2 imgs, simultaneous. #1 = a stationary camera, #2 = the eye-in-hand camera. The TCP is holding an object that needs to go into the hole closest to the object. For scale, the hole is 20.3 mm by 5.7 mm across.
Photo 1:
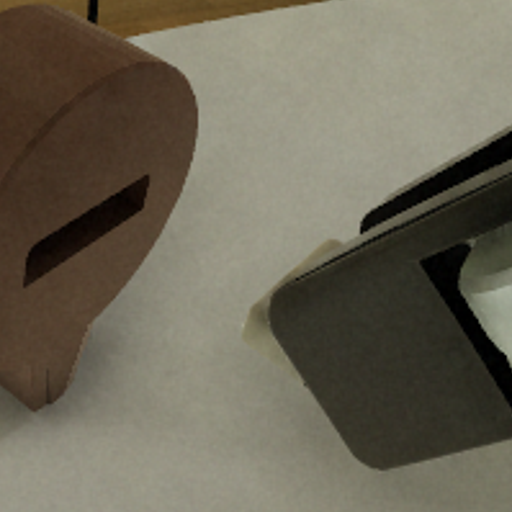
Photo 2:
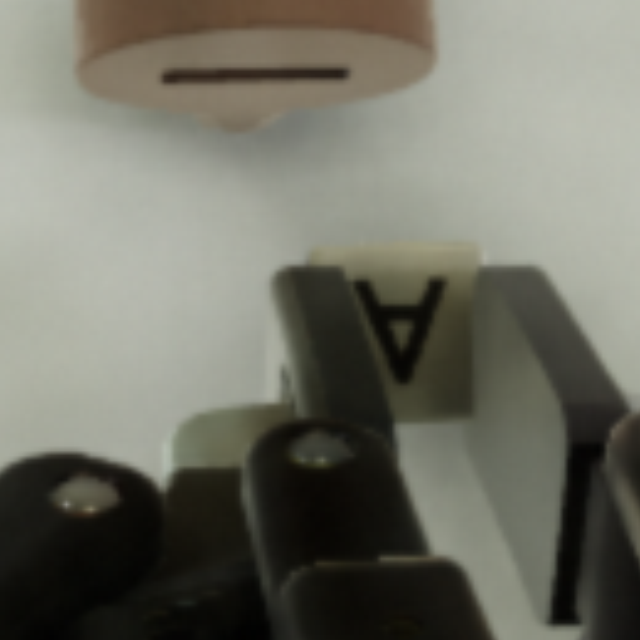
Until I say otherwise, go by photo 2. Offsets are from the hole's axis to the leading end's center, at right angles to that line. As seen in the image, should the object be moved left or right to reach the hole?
Left

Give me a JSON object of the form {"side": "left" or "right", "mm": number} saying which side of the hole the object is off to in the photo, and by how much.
{"side": "right", "mm": 14}

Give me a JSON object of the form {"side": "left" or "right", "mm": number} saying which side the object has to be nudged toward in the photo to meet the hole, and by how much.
{"side": "left", "mm": 14}

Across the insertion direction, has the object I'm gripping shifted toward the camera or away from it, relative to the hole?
It has shifted away from the camera.

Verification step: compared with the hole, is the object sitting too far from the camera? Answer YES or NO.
YES
